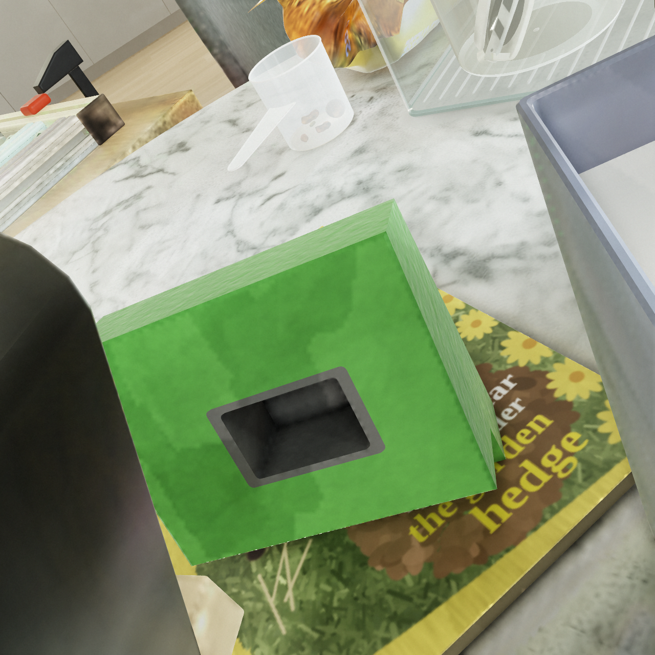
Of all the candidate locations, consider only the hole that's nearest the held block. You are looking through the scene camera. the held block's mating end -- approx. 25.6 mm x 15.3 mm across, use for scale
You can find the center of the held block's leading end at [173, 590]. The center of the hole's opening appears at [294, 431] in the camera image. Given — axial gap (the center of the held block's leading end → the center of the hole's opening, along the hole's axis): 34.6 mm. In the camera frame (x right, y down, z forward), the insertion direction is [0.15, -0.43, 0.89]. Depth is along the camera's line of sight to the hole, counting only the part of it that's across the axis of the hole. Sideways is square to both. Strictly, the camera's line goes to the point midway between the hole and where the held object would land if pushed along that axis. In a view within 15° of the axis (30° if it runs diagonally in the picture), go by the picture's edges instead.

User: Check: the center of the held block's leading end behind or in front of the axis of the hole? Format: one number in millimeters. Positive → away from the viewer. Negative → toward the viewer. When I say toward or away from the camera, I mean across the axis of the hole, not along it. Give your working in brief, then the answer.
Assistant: Leading end at [173, 590], hole at [294, 431]
Gap along the axis ≈ 34.6 mm
Pushed straight in, it lands at [224, 478]
Its miss has a component of 69.4 px away from the viewer
Scale that way ≈ 3.43 px/mm
Offset = 69.4 / 3.43 = 20.2 mm
So: 20.2

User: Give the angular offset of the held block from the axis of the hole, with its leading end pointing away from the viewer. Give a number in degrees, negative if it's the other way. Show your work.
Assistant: If it were straight, the held block would be seen about 51° from end-on
It's seen about 72° from end-on
Its rear end leans 72 - 51 = 21° away from the viewer, so its leading end points toward the viewer
So: -21

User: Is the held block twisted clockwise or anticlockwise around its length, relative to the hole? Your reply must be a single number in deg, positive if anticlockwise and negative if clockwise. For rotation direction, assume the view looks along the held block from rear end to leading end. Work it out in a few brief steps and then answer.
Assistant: Across its leading end, its midline runs from [122, 588] to [228, 592]
Matched to the hole, that would run from [126, 591] to [224, 589]
So it's rolled about 6° clockwise
So: -6
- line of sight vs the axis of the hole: 36°
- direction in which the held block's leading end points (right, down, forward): [0.20, -0.72, 0.67]
